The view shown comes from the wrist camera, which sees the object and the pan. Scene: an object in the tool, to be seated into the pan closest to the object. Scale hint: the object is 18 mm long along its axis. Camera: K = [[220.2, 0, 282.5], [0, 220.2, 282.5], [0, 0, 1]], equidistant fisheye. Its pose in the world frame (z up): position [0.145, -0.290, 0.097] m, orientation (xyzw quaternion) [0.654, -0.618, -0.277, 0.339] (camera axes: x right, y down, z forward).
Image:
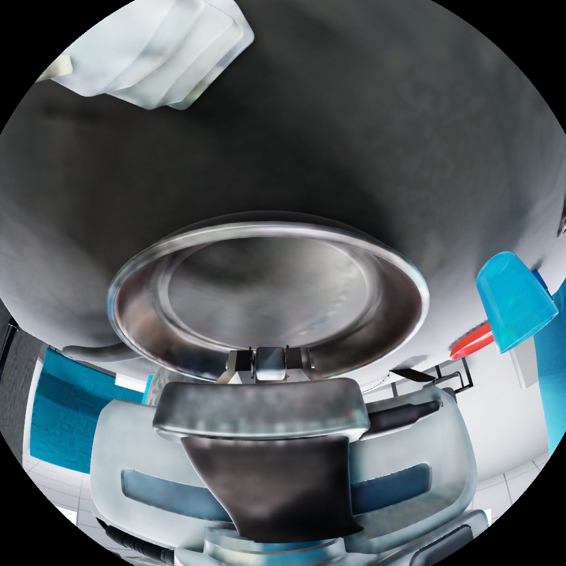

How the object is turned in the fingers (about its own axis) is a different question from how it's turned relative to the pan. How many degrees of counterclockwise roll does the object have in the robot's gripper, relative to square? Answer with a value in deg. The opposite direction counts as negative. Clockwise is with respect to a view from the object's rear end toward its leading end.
-5
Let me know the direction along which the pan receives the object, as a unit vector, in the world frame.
[0.00, 0.00, -1.00]
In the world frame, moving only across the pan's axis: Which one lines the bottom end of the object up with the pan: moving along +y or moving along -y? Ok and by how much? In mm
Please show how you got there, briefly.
Move right ≈ -1.1 mm, along [0.04, -1.00, 0.00]
Move to the far side ≈ 19.1 mm, along [-1.00, -0.04, 0.00]
y: -1.1 × -1.0 + 19.1 × -0.04 = 0.3 mm
Answer: 0.3 mm +y
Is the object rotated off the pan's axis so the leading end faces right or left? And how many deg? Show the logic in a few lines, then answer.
Leading end at (270, 351)
10 mm back along its center line: (270, 365)
If it were straight, that would be at (270, 365)
The difference has a component of 0.2 px left
At about 1.55 px/mm, that's 0.2 / 1.55 = 0.1 mm
Its rear end leans asin(0.1 / 10) = 1° that way, so its leading end points right
Answer: 1° right
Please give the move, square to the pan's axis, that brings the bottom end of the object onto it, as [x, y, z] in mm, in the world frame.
[-19.1, 0.3, 0.0]
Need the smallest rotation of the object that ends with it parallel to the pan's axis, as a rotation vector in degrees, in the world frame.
[1, -9, 0]
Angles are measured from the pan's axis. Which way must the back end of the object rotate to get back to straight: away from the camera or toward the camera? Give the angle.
Away from the camera, 9°
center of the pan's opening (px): (268, 355)
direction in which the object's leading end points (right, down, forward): [-0.05, -0.68, 0.73]
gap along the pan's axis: 3.9 mm
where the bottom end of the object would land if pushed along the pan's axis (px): (270, 346)
